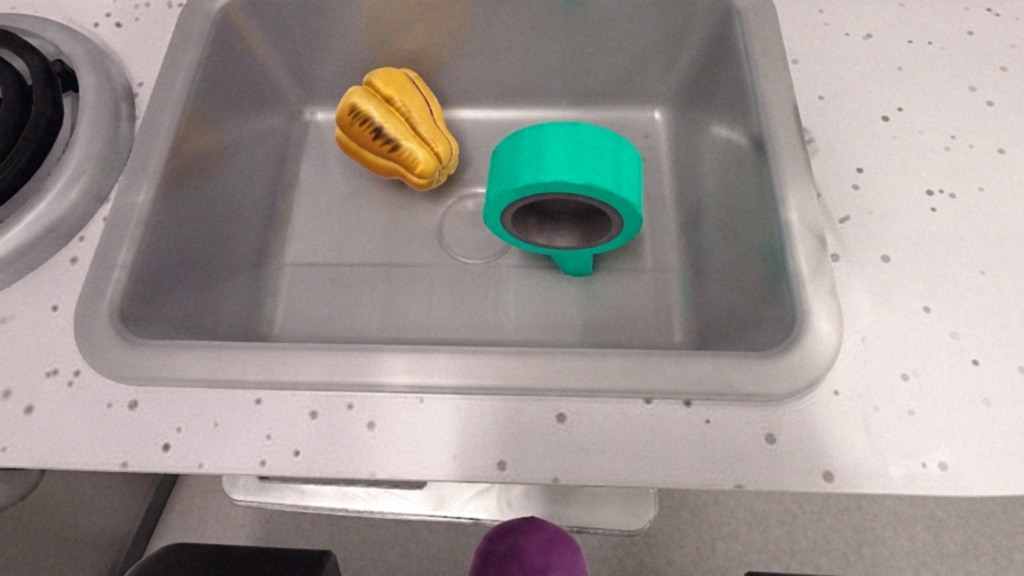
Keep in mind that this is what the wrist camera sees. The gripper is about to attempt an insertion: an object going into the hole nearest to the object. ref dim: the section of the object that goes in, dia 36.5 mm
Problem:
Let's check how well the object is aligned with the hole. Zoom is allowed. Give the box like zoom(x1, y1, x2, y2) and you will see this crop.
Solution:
zoom(280, 26, 830, 576)
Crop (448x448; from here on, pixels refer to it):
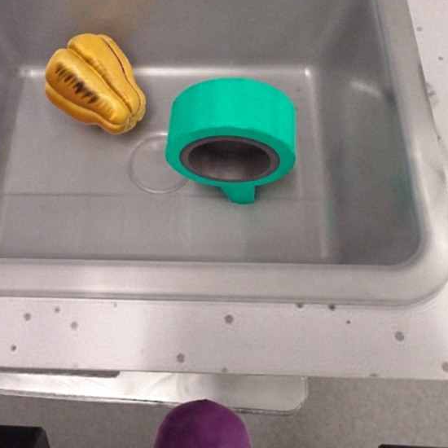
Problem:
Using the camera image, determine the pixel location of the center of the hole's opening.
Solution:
(228, 161)
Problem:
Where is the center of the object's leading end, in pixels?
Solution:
(206, 398)
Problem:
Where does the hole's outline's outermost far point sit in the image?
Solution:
(227, 179)
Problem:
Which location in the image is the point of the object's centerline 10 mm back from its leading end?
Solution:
(204, 428)
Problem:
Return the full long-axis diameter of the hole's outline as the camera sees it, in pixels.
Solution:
84
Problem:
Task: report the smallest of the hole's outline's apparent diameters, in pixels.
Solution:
39
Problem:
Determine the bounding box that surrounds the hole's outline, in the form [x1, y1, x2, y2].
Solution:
[187, 140, 271, 179]
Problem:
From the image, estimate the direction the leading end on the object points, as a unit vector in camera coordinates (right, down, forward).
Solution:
[0.09, -0.94, 0.32]
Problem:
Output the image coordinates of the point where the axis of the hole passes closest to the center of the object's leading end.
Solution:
(211, 399)
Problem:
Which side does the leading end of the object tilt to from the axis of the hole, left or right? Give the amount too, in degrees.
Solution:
1 deg left
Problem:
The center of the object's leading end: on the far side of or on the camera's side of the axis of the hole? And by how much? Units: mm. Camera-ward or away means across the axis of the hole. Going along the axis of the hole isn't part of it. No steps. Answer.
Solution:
0.7 mm to the camera's side
